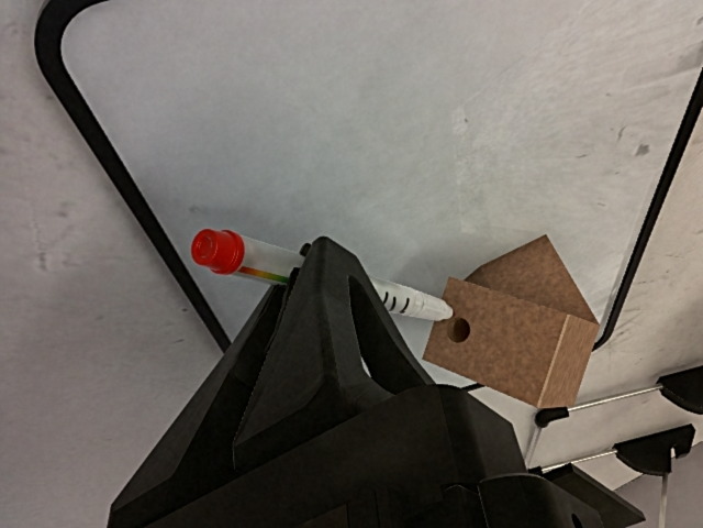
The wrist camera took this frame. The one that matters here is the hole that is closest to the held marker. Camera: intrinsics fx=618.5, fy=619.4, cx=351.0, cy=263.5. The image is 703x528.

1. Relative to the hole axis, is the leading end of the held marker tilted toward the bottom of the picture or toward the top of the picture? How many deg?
down, 1°
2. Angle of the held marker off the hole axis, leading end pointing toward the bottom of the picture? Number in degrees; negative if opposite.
1
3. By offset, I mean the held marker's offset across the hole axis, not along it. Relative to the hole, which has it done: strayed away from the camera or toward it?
away
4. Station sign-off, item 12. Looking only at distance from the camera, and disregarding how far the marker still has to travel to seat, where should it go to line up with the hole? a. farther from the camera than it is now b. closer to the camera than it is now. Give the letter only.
b
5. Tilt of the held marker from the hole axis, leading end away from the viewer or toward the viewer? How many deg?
away, 1°
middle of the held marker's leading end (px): [453, 314]
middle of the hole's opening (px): [458, 330]
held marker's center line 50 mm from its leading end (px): [389, 296]
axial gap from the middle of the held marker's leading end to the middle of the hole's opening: 0.8 mm
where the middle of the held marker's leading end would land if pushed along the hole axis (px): [454, 314]
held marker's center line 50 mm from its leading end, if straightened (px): [387, 298]
